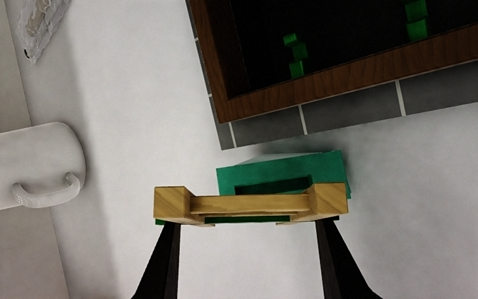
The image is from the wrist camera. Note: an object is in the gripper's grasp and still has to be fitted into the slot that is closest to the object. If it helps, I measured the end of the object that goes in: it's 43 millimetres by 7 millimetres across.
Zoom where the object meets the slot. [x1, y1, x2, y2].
[90, 39, 350, 299]
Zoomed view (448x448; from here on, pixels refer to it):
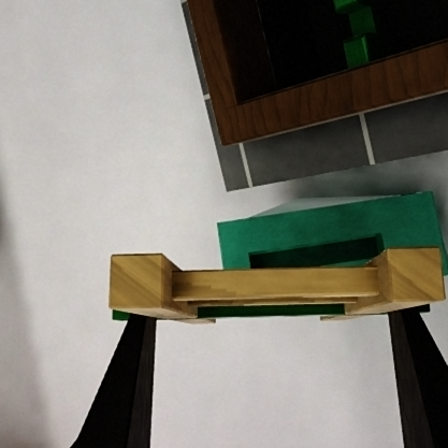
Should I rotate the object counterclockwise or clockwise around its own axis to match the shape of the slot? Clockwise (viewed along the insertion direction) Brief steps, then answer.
Across its leading end, its midline runs from (191, 311) to (344, 307)
Matched to the slot, that would run from (191, 321) to (343, 298)
So it's rolled about 7° clockwise
Final answer: counterclockwise
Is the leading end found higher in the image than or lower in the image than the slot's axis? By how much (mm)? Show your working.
Leading end at (267, 309), slot at (317, 254)
Gap along the axis ≈ 21.2 mm
Pushed straight in, it lands at (267, 309)
Its miss has a component of 55.1 px down in the image
Scale that way ≈ 3.16 px/mm
Offset = 55.1 / 3.16 = 17.4 mm
Final answer: lower, 17.4 mm
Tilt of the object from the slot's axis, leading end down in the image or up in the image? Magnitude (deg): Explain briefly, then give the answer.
Leading end at (267, 309)
50 mm back along its center line: (270, 297)
If it were straight, that would be at (269, 309)
The difference has a component of 12.2 px up in the image
At about 5.21 px/mm, that's 12.2 / 5.21 = 2.3 mm
Its tail end leans asin(2.3 / 50) = 3° that way, so its leading end points down in the image
Final answer: down, 3°
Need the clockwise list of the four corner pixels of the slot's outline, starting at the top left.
(248, 252), (381, 232), (386, 256), (251, 276)
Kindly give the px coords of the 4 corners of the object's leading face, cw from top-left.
(191, 298), (343, 295), (344, 320), (190, 324)
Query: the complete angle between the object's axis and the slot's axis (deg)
3°
